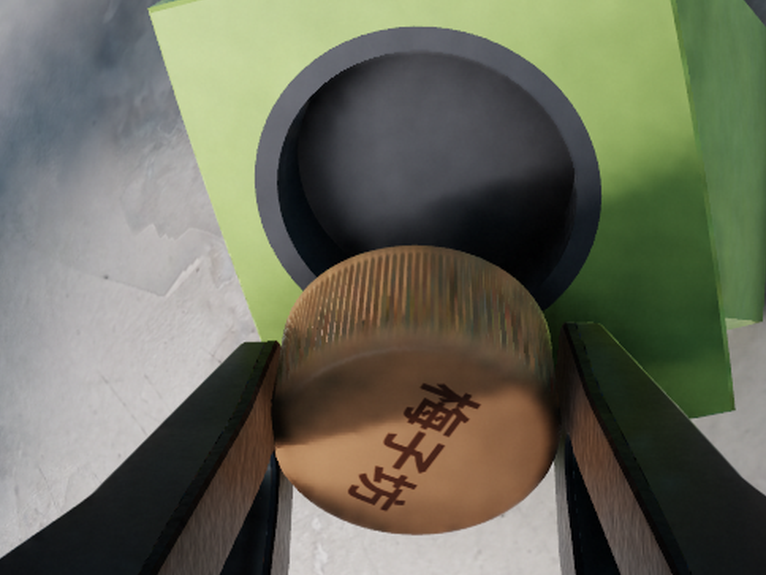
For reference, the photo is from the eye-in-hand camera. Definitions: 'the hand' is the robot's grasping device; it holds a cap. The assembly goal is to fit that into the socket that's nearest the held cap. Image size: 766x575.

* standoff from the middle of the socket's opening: 4.3 mm

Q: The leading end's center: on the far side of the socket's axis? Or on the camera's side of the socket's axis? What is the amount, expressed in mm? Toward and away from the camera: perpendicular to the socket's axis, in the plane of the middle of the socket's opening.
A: far side, 17.1 mm

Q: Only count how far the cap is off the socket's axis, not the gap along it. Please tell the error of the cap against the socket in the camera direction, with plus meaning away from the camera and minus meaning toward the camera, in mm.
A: +17.1 mm
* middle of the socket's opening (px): (424, 198)
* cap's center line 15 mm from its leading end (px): (414, 449)
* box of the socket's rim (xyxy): [277, 51, 576, 327]
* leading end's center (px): (416, 354)
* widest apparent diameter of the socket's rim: 302 px
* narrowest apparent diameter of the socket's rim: 272 px

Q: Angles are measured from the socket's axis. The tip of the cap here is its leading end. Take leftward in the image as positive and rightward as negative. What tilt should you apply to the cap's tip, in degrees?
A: -8.1°
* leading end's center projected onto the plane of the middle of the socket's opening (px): (421, 334)

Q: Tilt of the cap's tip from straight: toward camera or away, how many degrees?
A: Toward, 4.5°

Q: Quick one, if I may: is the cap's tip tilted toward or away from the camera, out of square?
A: Toward
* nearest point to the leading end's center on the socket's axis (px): (418, 215)
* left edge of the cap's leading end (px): (284, 329)
